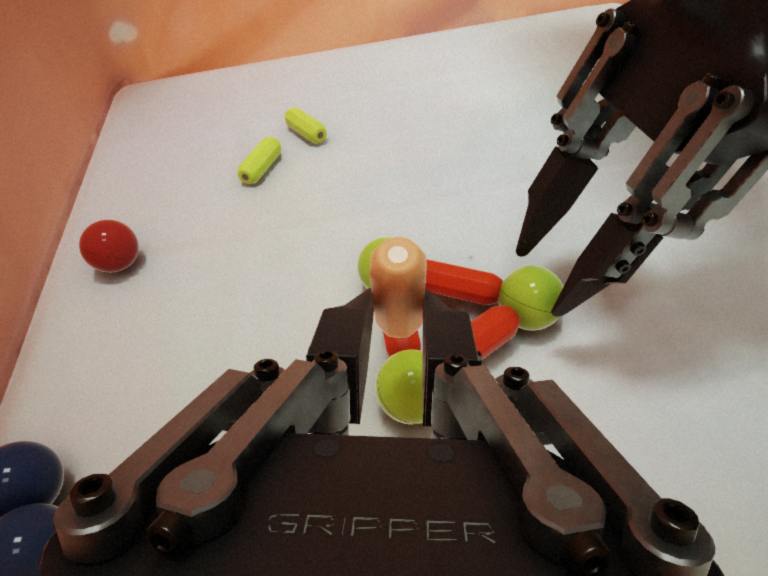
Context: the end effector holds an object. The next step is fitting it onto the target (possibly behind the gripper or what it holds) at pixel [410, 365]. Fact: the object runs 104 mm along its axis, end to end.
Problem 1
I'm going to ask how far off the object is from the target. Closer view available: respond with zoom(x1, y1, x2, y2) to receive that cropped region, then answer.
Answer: zoom(310, 260, 460, 410)
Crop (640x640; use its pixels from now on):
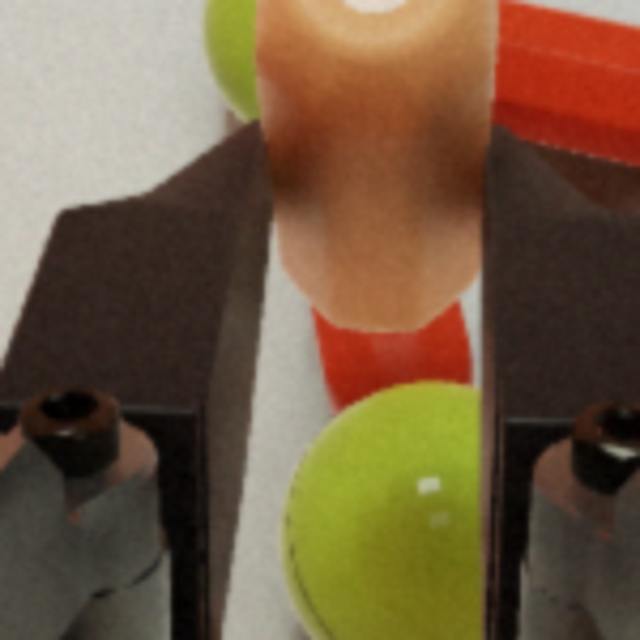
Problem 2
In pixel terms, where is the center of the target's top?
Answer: (427, 448)
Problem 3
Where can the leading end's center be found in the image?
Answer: (384, 370)
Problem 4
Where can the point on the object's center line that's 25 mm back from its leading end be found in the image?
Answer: (381, 272)
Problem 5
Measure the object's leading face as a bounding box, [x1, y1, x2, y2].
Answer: [242, 240, 528, 508]
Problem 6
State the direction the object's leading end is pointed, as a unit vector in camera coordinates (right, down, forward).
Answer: [0.04, 0.46, 0.89]
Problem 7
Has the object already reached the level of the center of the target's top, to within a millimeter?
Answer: No
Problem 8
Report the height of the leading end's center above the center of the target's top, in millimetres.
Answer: 10.7
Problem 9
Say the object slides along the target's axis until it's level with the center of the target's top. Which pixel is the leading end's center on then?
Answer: (391, 432)
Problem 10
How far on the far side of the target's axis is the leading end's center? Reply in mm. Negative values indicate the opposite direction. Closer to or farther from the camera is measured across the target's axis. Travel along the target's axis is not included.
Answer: 2.4
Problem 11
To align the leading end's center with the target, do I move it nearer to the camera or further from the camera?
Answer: Nearer
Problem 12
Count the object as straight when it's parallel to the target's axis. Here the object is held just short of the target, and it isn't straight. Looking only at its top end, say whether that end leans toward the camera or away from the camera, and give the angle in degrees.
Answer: Toward the camera, 16.6°
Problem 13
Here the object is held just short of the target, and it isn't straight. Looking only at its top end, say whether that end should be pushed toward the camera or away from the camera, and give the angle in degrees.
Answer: Away from the camera, 16.6°
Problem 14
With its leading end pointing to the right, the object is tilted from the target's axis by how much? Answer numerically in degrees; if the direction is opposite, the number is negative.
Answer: -1.7
